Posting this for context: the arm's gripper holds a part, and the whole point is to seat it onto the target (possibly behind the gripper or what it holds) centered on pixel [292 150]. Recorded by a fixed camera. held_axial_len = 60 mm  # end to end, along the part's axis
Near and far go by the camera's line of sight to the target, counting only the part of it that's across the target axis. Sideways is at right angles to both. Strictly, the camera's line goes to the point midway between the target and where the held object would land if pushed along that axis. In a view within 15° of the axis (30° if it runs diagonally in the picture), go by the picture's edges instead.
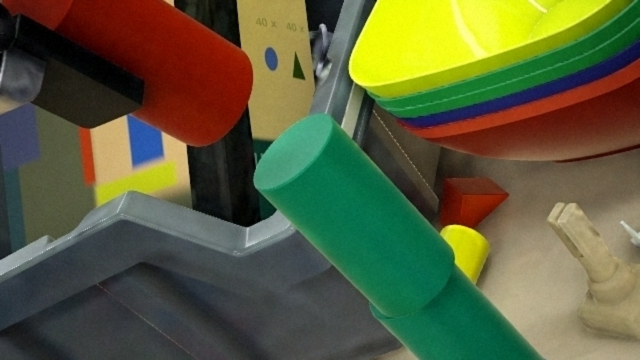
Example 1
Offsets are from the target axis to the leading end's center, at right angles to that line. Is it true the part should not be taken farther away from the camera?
No

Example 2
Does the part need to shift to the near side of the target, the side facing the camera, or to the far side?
far

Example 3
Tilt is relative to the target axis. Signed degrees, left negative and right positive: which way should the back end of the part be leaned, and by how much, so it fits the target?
+12°

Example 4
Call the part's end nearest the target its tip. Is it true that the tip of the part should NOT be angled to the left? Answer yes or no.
no

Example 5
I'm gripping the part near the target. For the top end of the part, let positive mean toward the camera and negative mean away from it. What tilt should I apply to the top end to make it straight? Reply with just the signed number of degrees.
-21

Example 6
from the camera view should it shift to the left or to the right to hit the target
to the right

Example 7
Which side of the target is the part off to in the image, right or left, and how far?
Left, 5.1 mm
